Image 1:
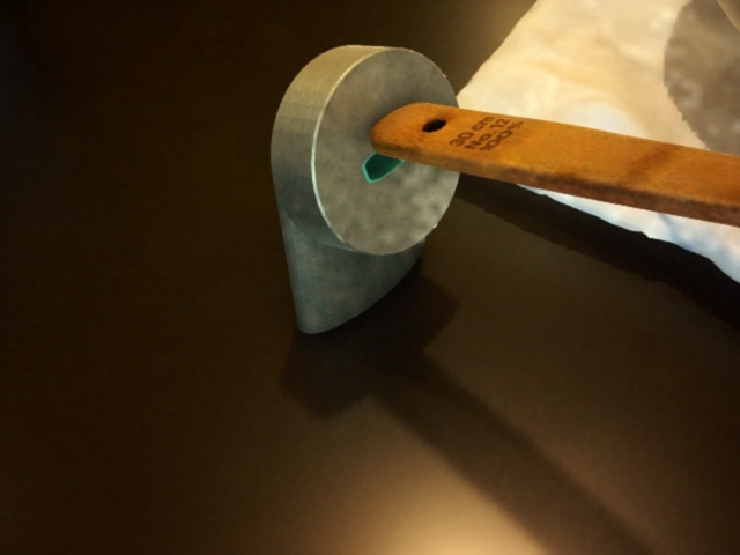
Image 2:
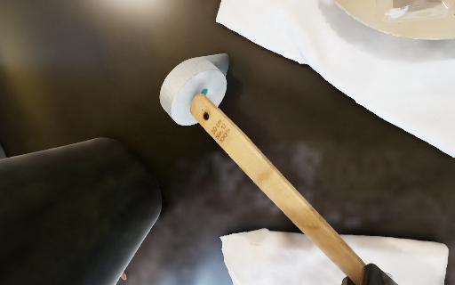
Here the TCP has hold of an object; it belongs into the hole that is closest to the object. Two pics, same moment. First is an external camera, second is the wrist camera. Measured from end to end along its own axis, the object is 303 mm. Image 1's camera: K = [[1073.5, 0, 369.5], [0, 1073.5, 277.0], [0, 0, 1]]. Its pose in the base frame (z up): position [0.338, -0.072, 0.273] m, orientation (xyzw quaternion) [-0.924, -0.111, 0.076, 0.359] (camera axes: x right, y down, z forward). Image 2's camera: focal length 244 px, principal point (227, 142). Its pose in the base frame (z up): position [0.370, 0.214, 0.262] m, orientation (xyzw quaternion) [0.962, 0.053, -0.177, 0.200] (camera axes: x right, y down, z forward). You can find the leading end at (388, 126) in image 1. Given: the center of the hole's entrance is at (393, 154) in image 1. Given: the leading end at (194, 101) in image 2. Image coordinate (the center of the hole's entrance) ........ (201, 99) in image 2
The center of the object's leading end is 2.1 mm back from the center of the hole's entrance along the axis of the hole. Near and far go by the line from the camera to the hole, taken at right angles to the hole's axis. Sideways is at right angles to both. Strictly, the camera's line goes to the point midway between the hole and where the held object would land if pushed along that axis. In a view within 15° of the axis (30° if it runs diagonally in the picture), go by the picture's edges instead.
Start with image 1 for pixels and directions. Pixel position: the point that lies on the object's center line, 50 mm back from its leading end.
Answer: (521, 149)
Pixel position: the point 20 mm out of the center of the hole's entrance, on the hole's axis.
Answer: (442, 161)
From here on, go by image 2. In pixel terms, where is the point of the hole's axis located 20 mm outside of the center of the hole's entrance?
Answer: (214, 113)
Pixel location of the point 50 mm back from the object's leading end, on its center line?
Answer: (231, 139)
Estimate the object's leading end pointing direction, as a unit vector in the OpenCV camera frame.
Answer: [-0.64, -0.67, 0.37]
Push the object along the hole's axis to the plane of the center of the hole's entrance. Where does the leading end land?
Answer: (193, 99)
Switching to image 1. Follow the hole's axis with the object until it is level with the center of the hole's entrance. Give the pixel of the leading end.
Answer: (383, 126)
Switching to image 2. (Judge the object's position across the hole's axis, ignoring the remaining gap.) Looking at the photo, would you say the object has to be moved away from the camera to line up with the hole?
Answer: Yes
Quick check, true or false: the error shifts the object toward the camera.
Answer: True
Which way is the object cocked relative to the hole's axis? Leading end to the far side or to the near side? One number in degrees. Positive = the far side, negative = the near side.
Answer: -1.5
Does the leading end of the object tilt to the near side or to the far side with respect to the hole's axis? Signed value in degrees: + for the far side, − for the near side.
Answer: -1.5
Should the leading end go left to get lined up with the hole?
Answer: no
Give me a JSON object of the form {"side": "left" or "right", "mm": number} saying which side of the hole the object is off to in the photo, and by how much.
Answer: {"side": "left", "mm": 5.0}
